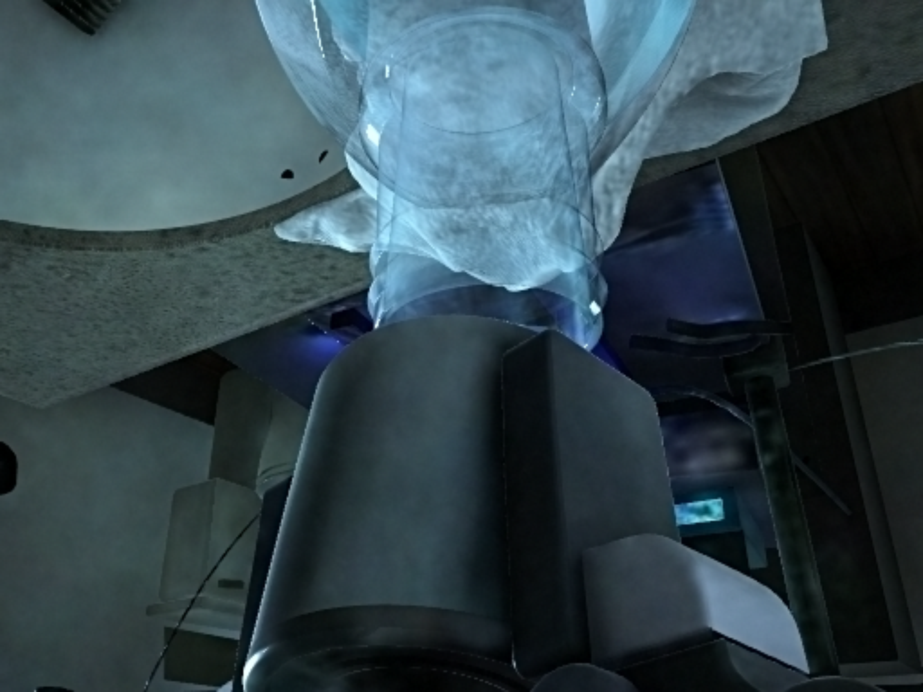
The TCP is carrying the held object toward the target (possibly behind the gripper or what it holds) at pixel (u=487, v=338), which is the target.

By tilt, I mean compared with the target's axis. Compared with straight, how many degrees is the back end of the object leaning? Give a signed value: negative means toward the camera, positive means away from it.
-18.2°
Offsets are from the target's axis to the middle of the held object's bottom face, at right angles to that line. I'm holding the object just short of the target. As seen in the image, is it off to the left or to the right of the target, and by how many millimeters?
To the left, 3.4 mm
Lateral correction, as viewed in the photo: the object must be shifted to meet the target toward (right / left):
Right
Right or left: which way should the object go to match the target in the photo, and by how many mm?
Right, 3.4 mm
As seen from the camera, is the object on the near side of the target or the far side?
near
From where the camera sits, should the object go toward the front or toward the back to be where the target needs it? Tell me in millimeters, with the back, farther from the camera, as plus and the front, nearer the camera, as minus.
+1.8 mm
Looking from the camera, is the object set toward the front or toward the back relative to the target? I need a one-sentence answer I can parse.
It is set toward the front.
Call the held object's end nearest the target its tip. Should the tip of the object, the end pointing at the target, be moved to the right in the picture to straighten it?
No
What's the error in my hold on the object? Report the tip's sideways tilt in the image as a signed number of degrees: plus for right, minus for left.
6.0°
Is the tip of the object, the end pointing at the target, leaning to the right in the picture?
Yes
